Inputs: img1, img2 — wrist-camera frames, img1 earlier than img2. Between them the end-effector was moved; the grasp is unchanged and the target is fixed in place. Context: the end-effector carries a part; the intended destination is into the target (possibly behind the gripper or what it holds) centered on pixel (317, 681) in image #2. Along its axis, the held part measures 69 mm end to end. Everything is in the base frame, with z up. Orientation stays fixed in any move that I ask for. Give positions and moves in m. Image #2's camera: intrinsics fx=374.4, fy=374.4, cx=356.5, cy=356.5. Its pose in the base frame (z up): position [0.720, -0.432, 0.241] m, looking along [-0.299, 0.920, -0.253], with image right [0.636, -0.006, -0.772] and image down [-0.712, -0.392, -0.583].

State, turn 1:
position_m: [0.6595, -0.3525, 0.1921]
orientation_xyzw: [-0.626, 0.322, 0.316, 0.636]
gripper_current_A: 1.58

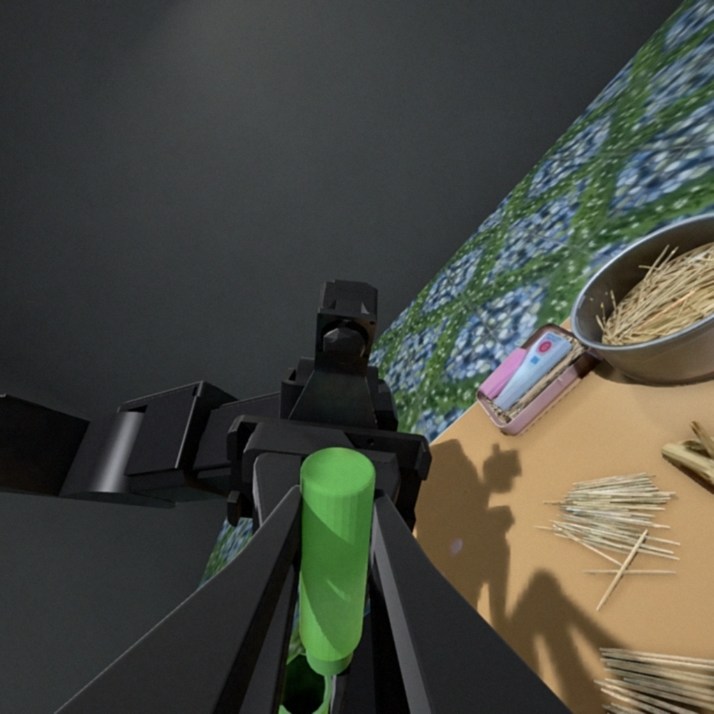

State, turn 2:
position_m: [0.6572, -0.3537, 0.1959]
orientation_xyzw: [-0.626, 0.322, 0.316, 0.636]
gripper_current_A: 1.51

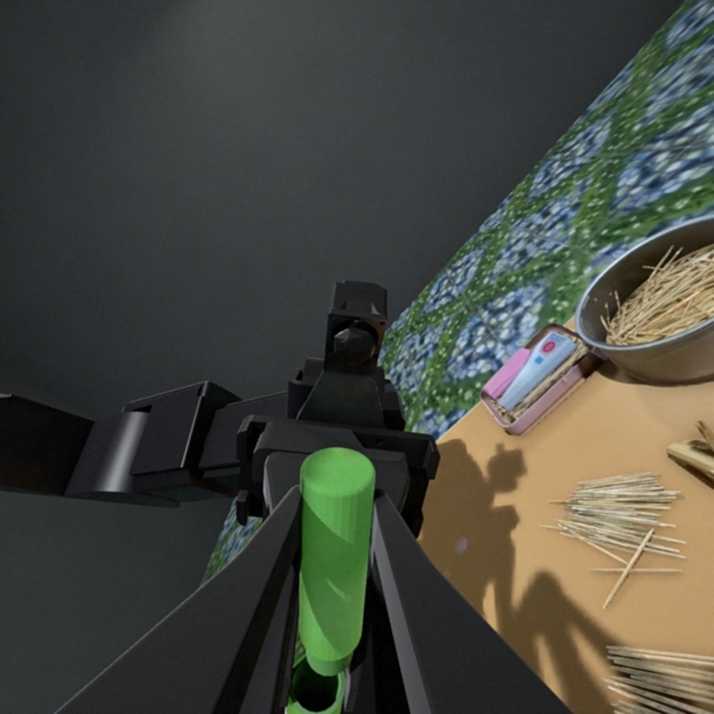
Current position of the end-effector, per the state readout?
[0.6572, -0.3537, 0.1959]
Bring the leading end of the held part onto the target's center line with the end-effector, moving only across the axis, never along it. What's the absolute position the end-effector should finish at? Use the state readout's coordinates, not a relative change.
[0.6560, -0.3539, 0.1979]
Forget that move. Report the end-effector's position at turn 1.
[0.6595, -0.3525, 0.1921]
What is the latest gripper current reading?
1.51 A
